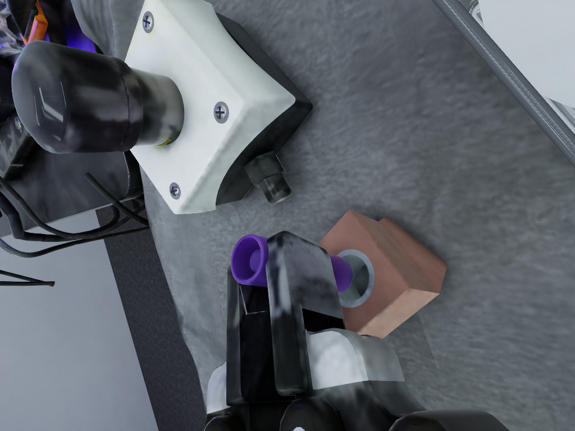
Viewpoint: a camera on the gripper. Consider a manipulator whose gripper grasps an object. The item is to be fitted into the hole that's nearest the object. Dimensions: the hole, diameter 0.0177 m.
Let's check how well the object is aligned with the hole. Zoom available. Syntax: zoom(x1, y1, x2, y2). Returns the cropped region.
zoom(210, 190, 420, 400)
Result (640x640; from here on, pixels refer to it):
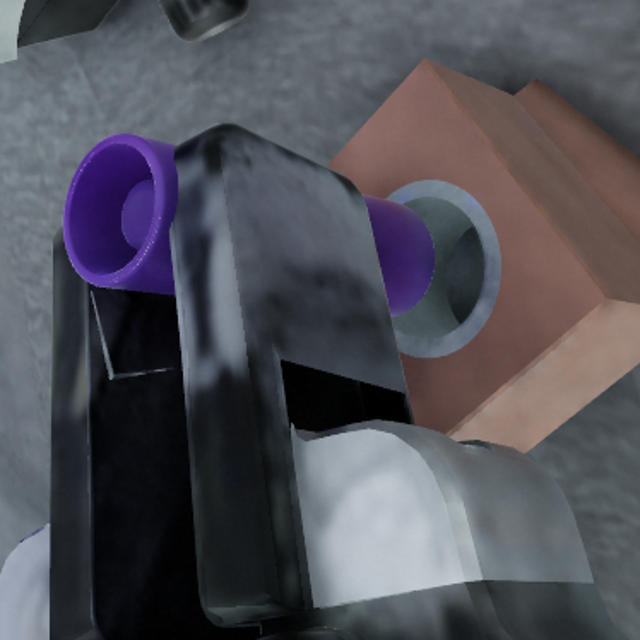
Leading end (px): (385, 259)
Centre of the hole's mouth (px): (423, 266)
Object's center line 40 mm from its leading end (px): (147, 215)
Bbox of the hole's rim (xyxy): [369, 197, 484, 339]
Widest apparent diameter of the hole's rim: 142 px
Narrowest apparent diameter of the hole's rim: 115 px
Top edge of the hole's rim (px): (433, 197)
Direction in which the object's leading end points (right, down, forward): [0.67, 0.24, 0.70]
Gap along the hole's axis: 5.3 mm
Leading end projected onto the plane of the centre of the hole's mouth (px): (411, 263)

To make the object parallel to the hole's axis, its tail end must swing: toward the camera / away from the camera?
Away

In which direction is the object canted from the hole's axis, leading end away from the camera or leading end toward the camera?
Away

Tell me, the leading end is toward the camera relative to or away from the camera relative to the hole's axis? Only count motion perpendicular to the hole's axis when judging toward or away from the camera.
Away

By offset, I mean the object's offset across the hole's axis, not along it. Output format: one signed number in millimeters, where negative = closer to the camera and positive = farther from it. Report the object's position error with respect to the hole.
1.9
